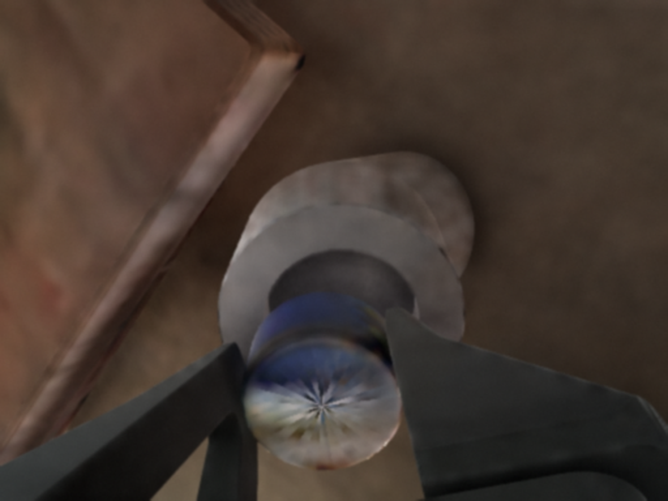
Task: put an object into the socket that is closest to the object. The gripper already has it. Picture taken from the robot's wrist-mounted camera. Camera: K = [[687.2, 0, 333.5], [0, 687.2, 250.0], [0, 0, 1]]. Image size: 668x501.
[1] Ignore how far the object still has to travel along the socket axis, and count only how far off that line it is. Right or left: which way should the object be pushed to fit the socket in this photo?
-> It should be pushed to the right.
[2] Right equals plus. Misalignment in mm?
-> -2.9 mm
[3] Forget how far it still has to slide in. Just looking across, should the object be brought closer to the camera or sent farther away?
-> closer
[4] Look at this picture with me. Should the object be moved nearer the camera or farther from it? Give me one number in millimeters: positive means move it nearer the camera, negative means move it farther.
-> +7.7 mm
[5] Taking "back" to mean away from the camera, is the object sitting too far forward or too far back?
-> too far back
